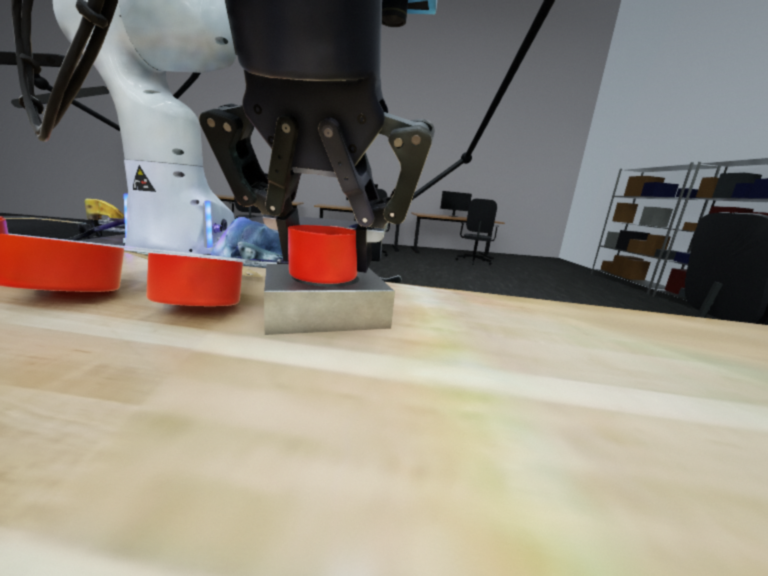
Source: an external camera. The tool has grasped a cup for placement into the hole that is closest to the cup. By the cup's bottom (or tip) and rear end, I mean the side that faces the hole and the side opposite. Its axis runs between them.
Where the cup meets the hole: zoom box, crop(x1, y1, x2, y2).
crop(250, 190, 390, 330)
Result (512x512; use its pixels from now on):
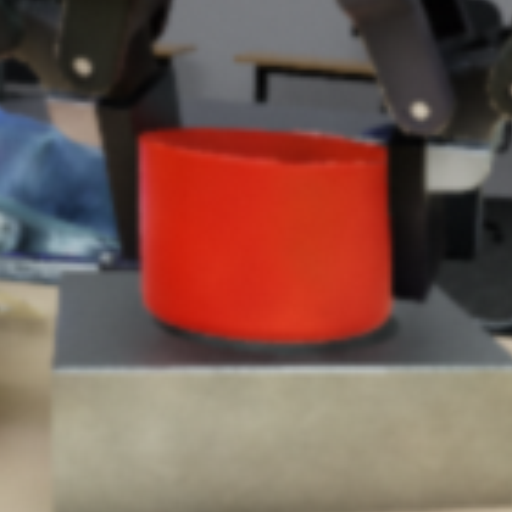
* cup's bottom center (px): (268, 313)
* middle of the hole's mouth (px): (278, 318)
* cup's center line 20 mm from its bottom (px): (273, 218)
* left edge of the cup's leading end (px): (146, 306)
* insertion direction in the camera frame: [-0.09, 0.96, 0.28]
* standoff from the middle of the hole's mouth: 4 mm
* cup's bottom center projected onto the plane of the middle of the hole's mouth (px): (268, 329)

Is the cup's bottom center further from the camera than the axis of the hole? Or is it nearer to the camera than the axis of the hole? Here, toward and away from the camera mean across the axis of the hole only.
nearer
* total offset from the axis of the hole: 10 mm
